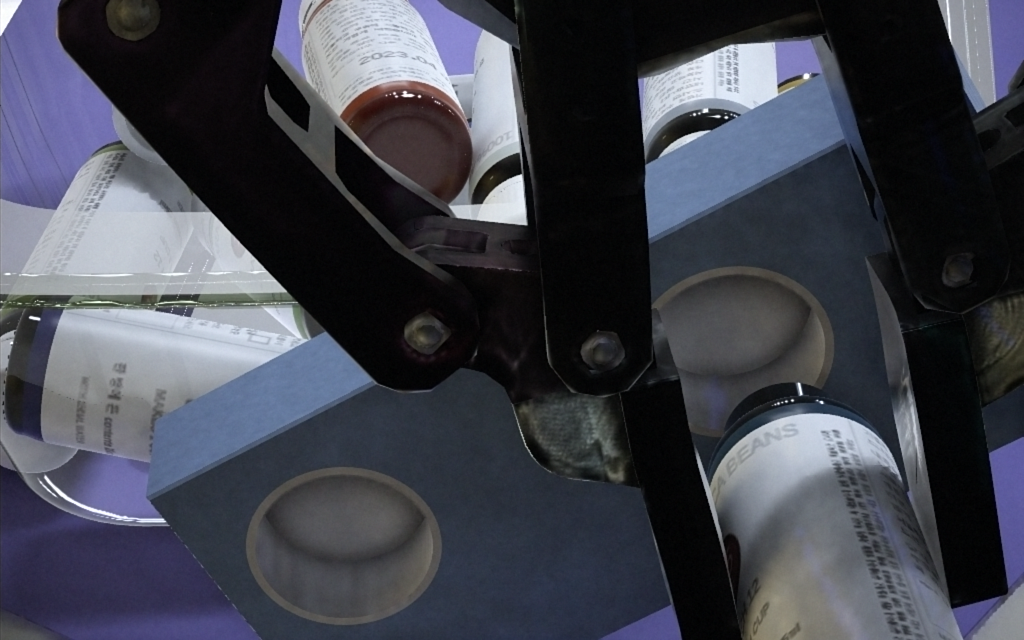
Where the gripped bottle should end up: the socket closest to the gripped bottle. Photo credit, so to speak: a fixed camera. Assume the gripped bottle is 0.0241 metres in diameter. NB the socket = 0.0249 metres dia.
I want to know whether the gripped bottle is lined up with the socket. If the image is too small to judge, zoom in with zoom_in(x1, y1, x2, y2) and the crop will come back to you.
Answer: zoom_in(330, 70, 900, 640)
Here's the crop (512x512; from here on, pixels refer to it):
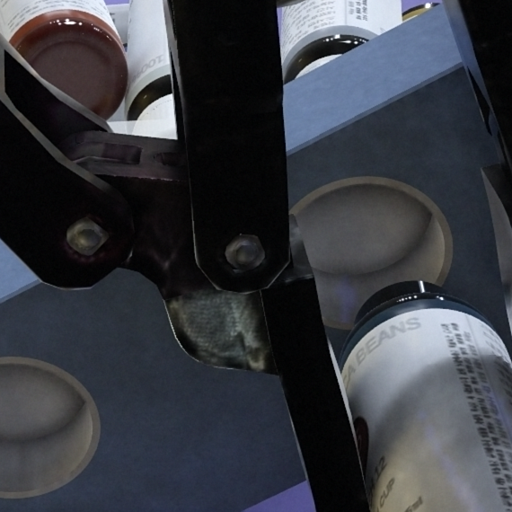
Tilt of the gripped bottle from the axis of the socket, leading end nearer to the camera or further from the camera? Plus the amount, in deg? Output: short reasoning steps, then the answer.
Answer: If it were straight, the gripped bottle would be seen about 35° from end-on
It's seen about 34° from end-on
Its tail end leans 35 - 34 = 1° nearer to the camera, so its leading end points further from the camera
Final answer: Further, 1°
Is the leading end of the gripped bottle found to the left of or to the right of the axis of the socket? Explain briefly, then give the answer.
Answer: Leading end at x=407, y=328, socket at x=362, y=254
Gap along the axis ≈ 20.6 mm
Pushed straight in, it lands at x=392, y=251
Its miss has a component of 30.4 px to the right
Scale that way ≈ 6.68 px/mm
Offset = 30.4 / 6.68 = 4.6 mm
Final answer: Right
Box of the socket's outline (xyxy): [279, 183, 444, 323]
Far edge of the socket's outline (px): x=375, y=321
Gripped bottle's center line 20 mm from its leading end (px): x=433, y=407
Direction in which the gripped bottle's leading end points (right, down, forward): [-0.09, -0.50, 0.86]
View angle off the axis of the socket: 33°
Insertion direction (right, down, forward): [-0.03, -0.53, 0.85]
